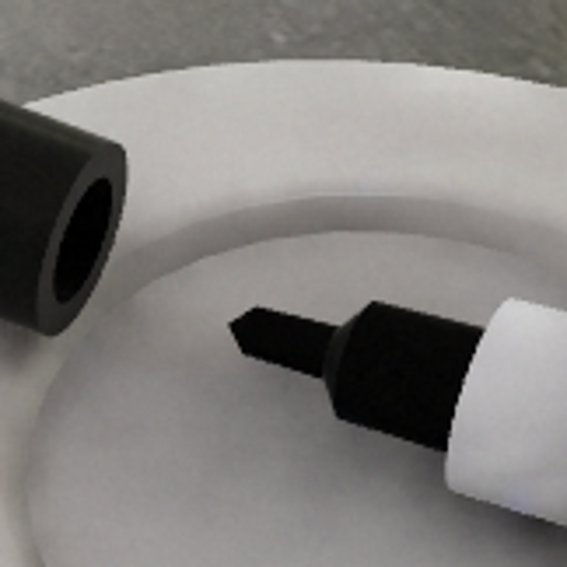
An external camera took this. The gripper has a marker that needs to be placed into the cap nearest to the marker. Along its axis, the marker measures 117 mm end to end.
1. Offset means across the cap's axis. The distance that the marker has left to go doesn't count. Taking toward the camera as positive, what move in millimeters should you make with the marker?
3.7 mm

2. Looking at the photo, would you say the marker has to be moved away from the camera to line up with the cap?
No

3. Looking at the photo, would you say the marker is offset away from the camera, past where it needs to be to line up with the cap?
Yes

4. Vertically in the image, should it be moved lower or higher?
Higher

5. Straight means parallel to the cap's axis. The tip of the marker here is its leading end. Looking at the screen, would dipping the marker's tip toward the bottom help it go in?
No

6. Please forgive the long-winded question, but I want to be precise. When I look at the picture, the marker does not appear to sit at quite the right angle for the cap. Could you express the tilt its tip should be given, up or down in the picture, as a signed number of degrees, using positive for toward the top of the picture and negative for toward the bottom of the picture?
+4°

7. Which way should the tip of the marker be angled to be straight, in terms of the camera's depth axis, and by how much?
Toward the camera, 5°
